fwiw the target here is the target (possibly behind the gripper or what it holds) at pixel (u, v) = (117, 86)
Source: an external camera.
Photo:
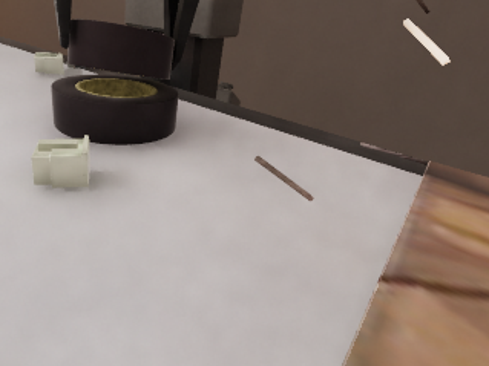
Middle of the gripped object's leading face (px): (120, 72)
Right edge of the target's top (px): (178, 91)
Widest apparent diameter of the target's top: 128 px
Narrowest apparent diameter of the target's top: 29 px
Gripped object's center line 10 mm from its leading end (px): (122, 51)
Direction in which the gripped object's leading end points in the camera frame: [-0.15, 0.96, 0.23]
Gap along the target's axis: 7.8 mm
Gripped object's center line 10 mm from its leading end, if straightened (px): (120, 51)
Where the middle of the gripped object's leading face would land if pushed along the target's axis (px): (120, 88)
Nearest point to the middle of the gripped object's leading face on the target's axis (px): (118, 71)
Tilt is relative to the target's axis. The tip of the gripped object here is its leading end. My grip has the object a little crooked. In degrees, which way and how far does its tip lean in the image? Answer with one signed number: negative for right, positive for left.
4.4°
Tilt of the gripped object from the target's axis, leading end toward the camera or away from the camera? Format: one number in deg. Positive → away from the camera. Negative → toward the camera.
-10.1
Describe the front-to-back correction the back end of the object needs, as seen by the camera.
Leaning toward the camera
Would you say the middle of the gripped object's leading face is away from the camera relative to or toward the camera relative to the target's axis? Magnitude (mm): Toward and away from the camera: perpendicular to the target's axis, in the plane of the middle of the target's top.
Hard to tell from this view: somewhere between 5.0 mm toward and 9.0 mm away. A closer look or another angle would help.
